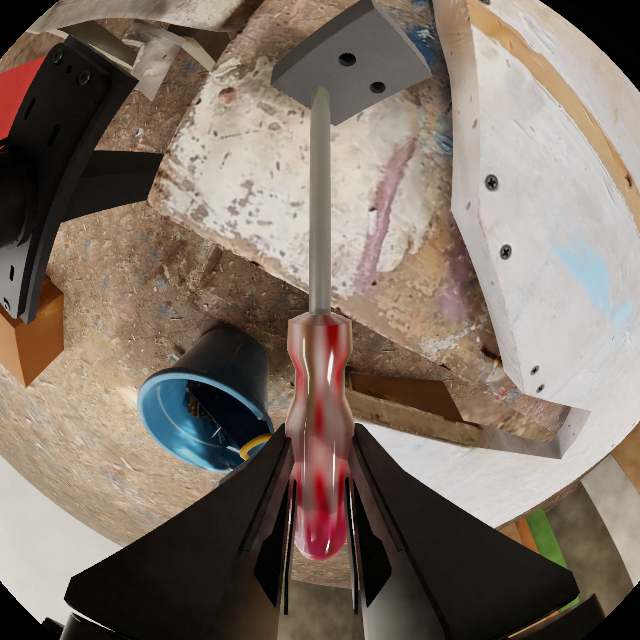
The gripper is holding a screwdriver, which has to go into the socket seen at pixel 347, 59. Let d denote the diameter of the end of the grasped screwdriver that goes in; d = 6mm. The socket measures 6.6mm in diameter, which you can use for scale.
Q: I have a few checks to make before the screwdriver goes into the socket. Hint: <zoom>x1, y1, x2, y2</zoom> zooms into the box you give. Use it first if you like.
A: <zoom>250, 20, 380, 150</zoom>
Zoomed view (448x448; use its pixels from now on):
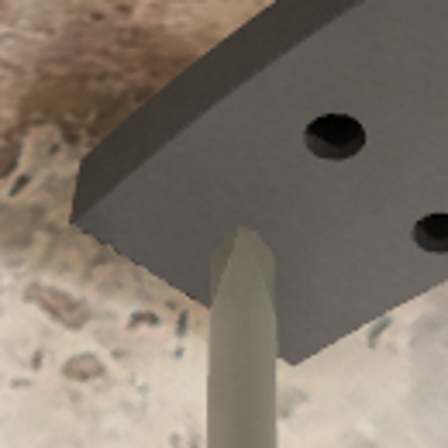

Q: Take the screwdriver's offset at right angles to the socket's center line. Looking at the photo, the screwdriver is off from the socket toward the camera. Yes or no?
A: Yes

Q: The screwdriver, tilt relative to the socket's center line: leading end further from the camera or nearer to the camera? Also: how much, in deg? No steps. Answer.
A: nearer, 14°

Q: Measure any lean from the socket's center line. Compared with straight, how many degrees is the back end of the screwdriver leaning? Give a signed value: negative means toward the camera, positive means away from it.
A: +14°

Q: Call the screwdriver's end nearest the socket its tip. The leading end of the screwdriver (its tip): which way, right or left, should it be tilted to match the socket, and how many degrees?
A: Left, 2°

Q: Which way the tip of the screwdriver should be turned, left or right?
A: It should be turned to the left.

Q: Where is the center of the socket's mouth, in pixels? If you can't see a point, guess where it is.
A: x=334, y=137

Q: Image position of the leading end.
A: x=242, y=231

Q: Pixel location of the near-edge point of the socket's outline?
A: x=334, y=113

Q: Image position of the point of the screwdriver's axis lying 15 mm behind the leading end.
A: x=242, y=357

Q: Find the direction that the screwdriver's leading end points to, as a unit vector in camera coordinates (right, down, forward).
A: [0.00, -0.99, -0.14]

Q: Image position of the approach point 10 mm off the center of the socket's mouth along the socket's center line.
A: x=341, y=184

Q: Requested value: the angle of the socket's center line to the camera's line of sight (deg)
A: 32°

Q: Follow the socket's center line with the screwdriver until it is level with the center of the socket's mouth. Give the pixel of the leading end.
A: x=241, y=129

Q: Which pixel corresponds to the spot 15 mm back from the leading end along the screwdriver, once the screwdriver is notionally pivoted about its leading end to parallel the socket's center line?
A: x=243, y=331
